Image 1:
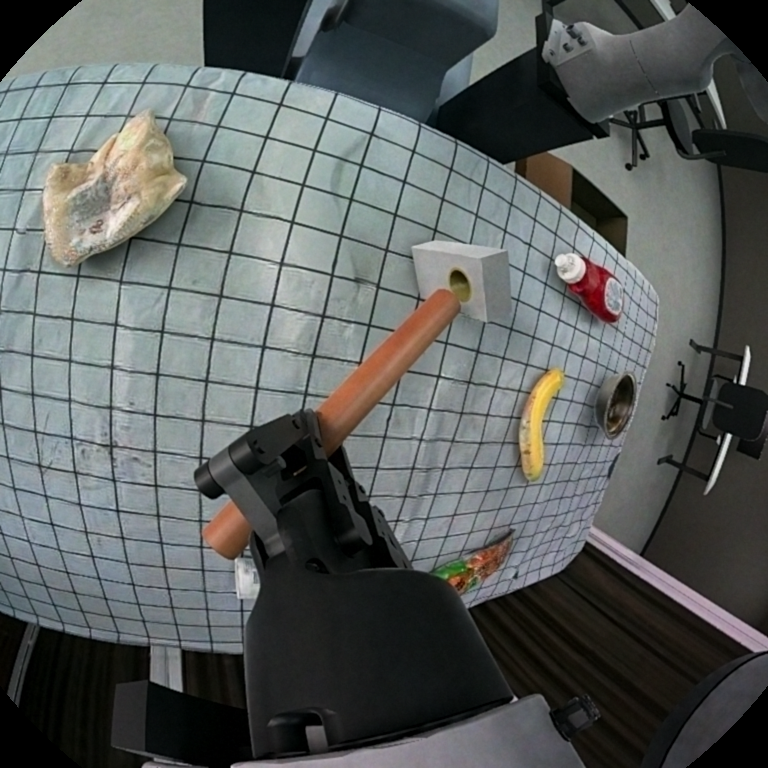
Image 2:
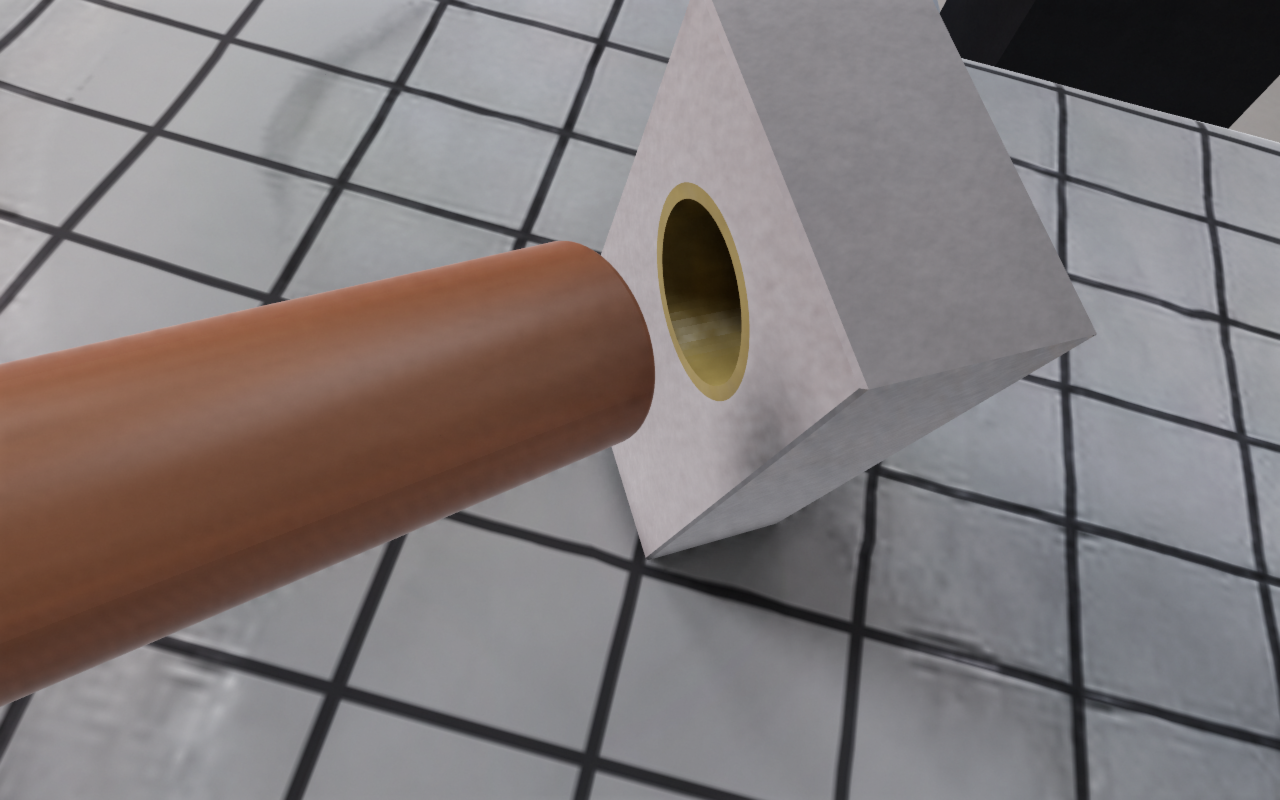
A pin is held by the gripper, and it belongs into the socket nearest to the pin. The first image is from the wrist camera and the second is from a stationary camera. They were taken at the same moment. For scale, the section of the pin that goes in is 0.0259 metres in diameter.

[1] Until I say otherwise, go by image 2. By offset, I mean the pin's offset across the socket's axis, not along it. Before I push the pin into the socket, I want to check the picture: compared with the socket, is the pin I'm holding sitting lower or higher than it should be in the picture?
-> lower

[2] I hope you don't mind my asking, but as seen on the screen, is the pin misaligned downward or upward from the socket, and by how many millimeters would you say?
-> Downward, 4 mm

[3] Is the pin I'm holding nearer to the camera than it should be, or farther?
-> It's nearer than it should be.

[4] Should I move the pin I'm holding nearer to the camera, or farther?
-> I should move it farther.

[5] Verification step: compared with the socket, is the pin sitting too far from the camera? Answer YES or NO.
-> NO

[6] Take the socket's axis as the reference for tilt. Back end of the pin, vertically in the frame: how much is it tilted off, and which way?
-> 5°, down

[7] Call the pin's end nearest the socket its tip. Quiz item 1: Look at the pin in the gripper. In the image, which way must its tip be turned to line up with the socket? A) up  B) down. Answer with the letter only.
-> B

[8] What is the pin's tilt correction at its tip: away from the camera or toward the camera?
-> The tip needs 21° toward the camera.

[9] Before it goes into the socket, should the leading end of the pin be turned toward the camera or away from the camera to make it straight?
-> toward
